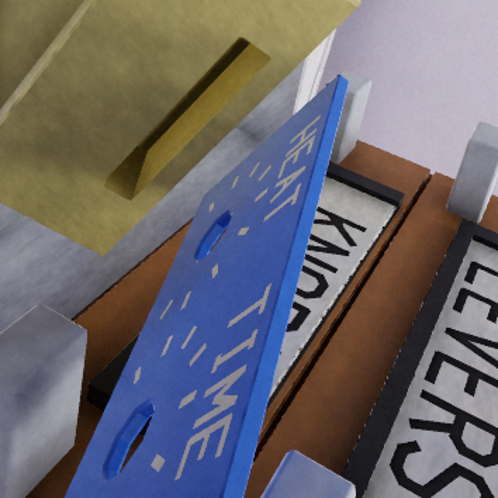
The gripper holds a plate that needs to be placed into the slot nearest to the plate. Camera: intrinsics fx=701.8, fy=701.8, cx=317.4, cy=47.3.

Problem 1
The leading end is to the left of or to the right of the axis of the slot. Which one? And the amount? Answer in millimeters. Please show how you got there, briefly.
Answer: Leading end at [271, 142], slot at [181, 125]
Gap along the axis ≈ 3.2 mm
Pushed straight in, it lands at [272, 133]
Its miss has a component of 91.3 px right
Scale that way ≈ 4.2 px/mm
Offset = 91.3 / 4.2 = 21.7 mm
So: 21.7 mm right
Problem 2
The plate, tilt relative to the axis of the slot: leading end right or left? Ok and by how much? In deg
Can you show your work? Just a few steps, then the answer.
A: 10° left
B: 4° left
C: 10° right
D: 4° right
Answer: Leading end at [271, 142]
50 mm back along its center line: [205, 316]
If it were straight, that would be at [251, 327]
The difference has a component of 47.2 px left
At about 5.68 px/mm, that's 47.2 / 5.68 = 8.3 mm
Its back end leans asin(8.3 / 50) = 10° that way, so its leading end points right
So: C
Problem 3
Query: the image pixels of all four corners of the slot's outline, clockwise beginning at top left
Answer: [240, 35], [272, 58], [130, 201], [100, 184]
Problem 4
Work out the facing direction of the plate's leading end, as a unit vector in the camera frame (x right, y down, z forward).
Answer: [0.17, -0.50, 0.85]
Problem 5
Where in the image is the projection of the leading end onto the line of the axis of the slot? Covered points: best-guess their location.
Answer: [178, 134]
